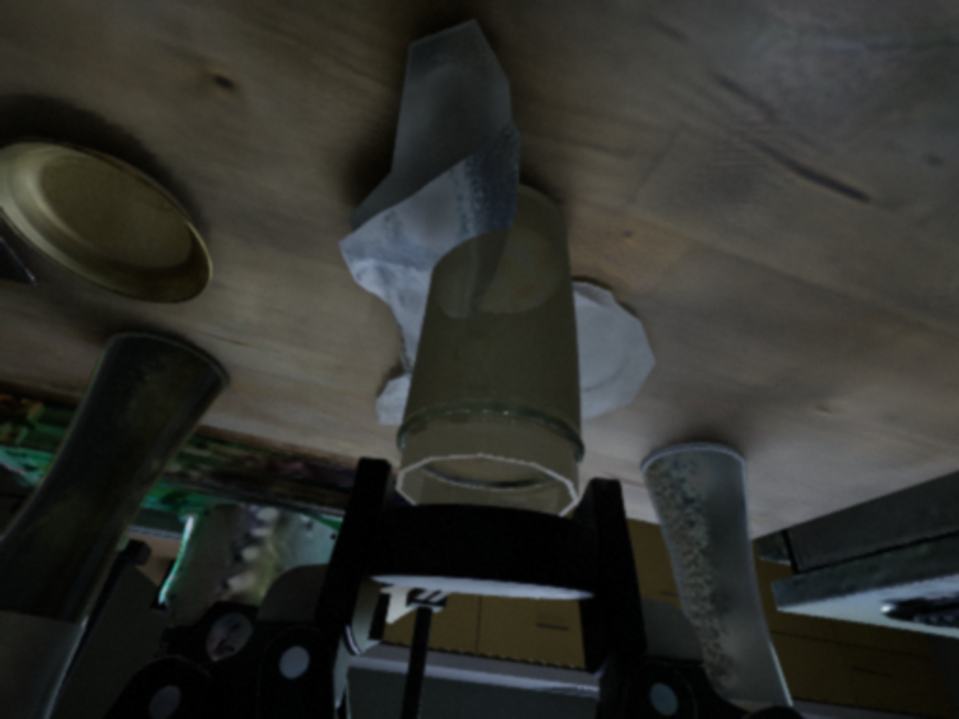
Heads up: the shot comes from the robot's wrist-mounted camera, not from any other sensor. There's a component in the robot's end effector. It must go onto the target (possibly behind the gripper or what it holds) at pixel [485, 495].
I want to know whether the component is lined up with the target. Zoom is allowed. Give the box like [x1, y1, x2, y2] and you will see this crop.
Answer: [330, 350, 660, 680]
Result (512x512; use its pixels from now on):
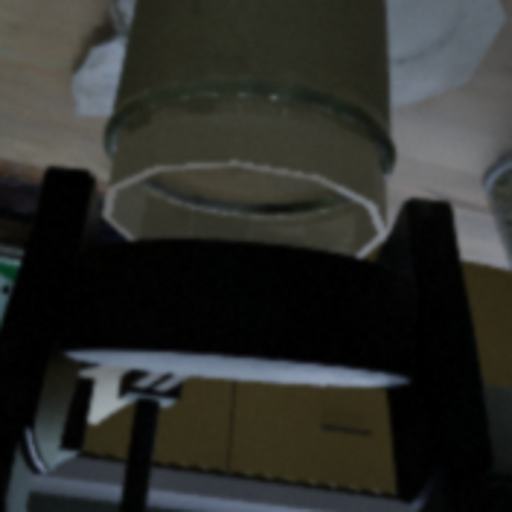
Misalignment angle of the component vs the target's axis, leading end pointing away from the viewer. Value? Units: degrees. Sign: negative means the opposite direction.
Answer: -8
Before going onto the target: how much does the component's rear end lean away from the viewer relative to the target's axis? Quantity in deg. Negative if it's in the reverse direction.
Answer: 8
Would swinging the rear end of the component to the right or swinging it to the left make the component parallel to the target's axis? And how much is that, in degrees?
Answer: 0 degrees
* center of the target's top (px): (242, 225)
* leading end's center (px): (242, 273)
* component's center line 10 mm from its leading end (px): (236, 345)
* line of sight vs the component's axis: 80 degrees
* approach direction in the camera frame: [0.09, -0.79, 0.60]
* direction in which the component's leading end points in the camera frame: [0.08, -0.87, 0.49]
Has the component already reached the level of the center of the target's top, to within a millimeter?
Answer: no
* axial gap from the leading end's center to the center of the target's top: 7.5 mm
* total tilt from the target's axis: 8 degrees
